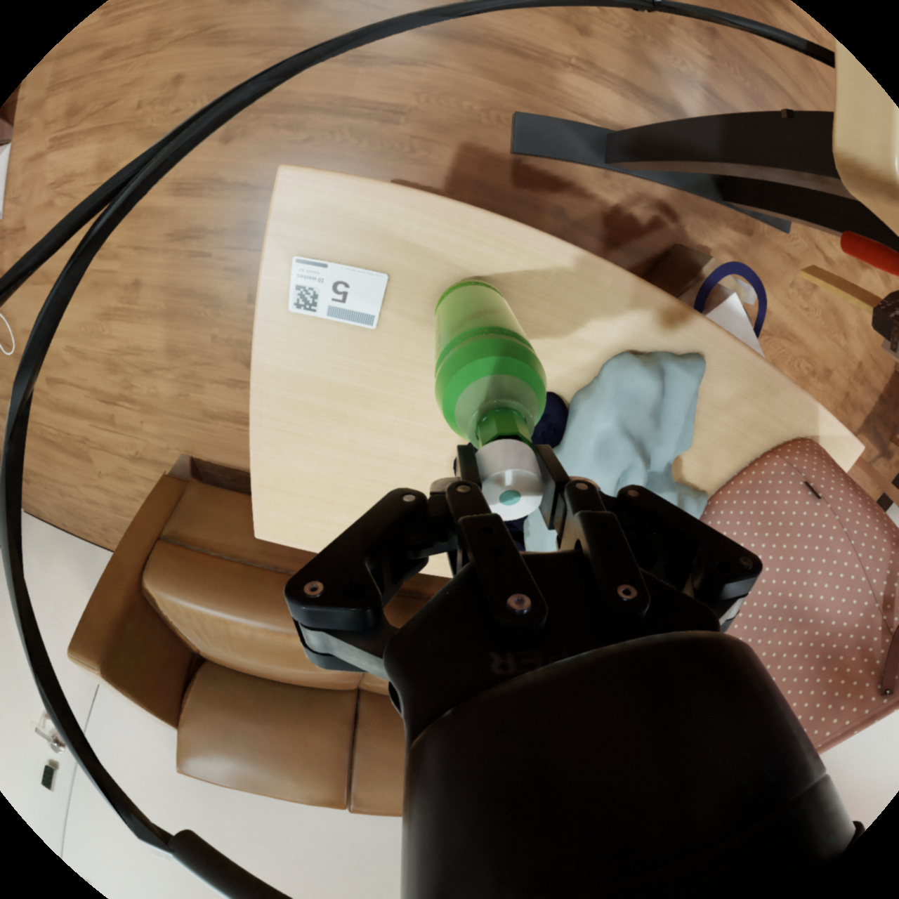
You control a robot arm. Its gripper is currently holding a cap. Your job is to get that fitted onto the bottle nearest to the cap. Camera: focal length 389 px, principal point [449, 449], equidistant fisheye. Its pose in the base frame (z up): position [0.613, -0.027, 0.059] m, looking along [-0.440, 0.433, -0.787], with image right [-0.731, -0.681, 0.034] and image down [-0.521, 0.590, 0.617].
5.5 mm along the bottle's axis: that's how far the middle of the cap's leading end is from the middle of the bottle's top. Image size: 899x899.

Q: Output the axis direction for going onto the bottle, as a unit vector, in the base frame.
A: [0.00, 0.00, -1.00]
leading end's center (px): [503, 464]
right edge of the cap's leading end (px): [535, 457]
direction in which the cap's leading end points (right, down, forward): [-0.04, -0.62, 0.78]
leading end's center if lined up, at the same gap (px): [508, 460]
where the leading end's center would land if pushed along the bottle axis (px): [501, 457]
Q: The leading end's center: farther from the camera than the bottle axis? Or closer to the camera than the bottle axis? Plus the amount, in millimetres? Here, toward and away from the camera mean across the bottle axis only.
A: farther, 1.6 mm
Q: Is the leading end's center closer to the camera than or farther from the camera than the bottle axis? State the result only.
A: farther
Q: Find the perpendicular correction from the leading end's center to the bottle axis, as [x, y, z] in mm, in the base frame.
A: [-0.1, -3.3, 0.0]
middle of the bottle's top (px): [506, 453]
